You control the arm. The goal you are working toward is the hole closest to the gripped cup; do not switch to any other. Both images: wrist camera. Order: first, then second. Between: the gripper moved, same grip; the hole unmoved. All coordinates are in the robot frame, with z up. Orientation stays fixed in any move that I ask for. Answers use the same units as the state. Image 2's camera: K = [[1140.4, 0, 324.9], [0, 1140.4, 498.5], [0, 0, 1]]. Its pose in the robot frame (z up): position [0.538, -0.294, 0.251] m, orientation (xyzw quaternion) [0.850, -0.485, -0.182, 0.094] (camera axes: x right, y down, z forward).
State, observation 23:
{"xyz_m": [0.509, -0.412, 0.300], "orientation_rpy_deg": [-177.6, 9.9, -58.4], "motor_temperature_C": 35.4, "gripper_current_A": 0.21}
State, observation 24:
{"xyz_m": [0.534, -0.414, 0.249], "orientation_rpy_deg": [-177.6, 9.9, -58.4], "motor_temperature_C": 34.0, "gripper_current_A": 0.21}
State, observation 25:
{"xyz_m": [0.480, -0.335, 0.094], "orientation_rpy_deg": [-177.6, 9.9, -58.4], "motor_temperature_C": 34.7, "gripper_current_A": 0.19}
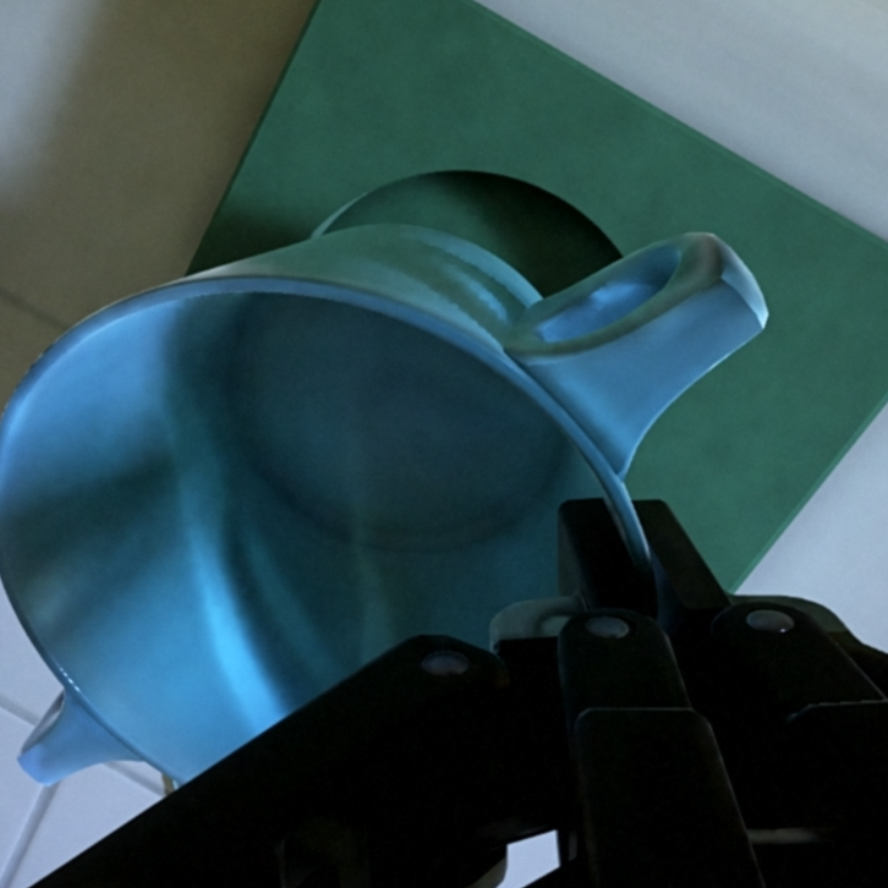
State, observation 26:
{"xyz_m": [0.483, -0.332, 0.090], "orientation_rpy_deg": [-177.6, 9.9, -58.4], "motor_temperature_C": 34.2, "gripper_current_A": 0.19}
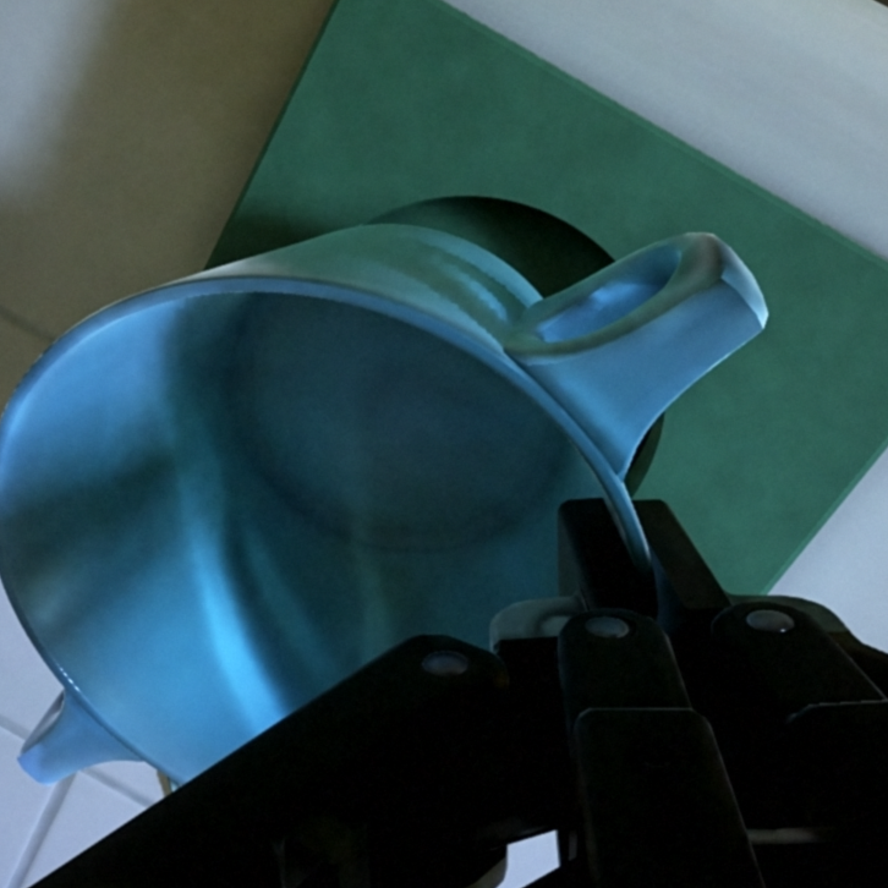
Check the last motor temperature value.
34.2 C
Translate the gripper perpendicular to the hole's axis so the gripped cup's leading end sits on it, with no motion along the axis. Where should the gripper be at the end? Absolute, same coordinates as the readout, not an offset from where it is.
[0.484, -0.343, 0.090]
